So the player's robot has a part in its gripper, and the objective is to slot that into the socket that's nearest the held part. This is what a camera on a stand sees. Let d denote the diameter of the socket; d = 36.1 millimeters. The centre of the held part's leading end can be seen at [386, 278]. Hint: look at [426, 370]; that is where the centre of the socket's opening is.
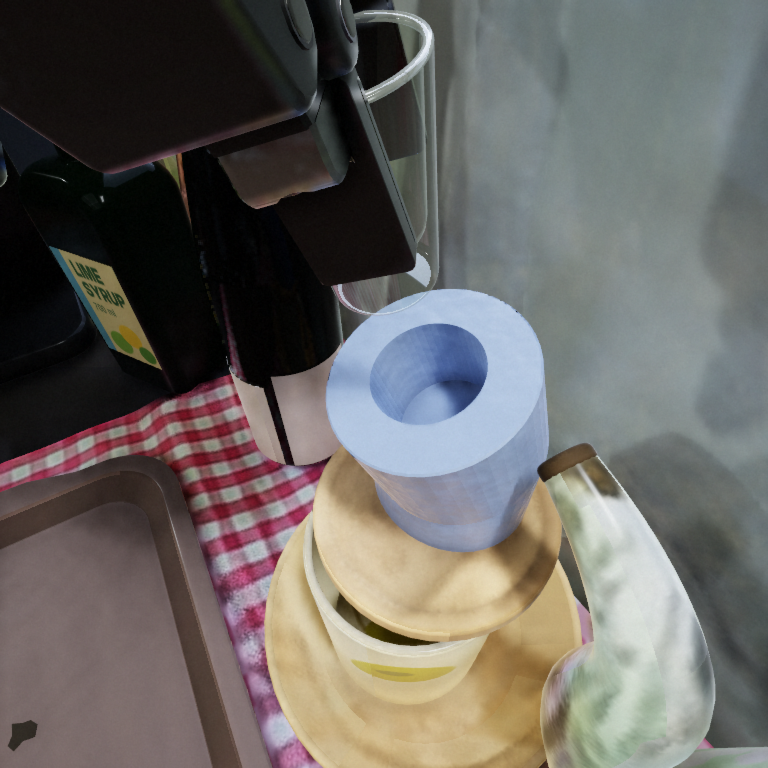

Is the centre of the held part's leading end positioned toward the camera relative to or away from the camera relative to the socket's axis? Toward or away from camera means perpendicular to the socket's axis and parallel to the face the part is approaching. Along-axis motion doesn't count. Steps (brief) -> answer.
Leading end at [386, 278], socket at [426, 370]
Gap along the axis ≈ 22.8 mm
Pushed straight in, it lands at [408, 328]
Its miss has a component of 46.1 px away from the camera
Scale that way ≈ 2.47 px/mm
Offset = 46.1 / 2.47 = 18.7 mm
Final answer: Away

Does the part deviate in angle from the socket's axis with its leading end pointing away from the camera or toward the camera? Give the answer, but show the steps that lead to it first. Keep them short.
If it were straight, the part would be seen about 49° from end-on
It's seen about 47° from end-on
Its back end leans 49 - 47 = 2° toward the camera, so its leading end points away from the camera
Final answer: Away

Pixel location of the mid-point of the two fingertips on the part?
[381, 208]

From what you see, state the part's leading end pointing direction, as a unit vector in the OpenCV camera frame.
[0.20, 0.54, 0.82]

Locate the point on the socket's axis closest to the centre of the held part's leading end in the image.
[405, 322]

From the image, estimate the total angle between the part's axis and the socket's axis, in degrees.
7°
